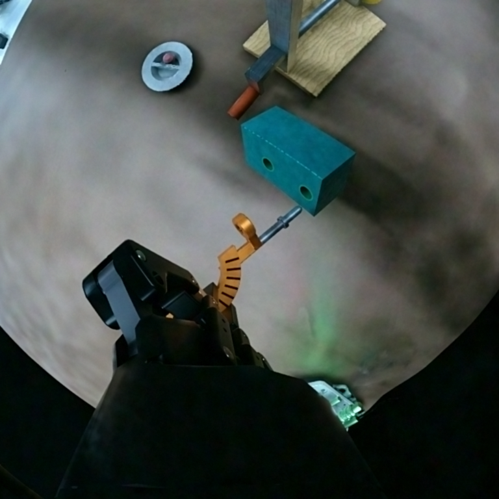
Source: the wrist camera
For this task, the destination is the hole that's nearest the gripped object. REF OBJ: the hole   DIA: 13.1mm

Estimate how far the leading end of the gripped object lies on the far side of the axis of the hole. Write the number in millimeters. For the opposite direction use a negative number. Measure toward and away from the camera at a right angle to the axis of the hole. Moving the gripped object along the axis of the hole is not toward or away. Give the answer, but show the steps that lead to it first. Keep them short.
Leading end at x=300, y=207, hole at x=305, y=192
Gap along the axis ≈ 12.0 mm
Pushed straight in, it lands at x=309, y=199
Its miss has a component of 1.4 px further from the camera
Scale that way ≈ 0.59 px/mm
Offset = 1.4 / 0.59 = 2.4 mm
Answer: +2.4
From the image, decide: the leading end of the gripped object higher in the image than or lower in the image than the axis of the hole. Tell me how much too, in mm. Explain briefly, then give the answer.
Leading end at x=300, y=207, hole at x=305, y=192
Gap along the axis ≈ 12.0 mm
Pushed straight in, it lands at x=309, y=199
Its miss has a component of 8.0 px toward the bottom of the picture
Scale that way ≈ 1.18 px/mm
Offset = 8.0 / 1.18 = 6.8 mm
Answer: 6.8 mm lower
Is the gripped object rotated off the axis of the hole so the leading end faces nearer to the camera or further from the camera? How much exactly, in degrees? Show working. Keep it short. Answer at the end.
If it were straight, the gripped object would be seen about 62° from end-on
It's seen about 66° from end-on
Its tail end leans 66 - 62 = 4° further from the camera, so its leading end points nearer to the camera
Answer: 4° nearer
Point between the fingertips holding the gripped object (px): x=212, y=303
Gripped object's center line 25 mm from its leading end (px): x=278, y=225
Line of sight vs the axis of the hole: 59°
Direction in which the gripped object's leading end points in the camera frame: [0.76, -0.64, 0.15]
